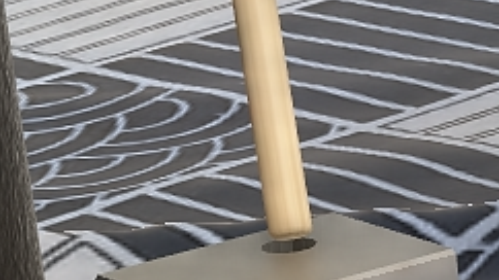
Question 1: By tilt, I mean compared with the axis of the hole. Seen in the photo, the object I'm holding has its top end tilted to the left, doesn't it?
Yes

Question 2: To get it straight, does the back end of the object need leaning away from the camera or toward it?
Toward the camera

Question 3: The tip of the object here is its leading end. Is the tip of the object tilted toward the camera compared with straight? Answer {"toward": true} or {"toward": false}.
{"toward": true}

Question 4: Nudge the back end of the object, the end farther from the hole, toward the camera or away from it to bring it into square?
Toward the camera
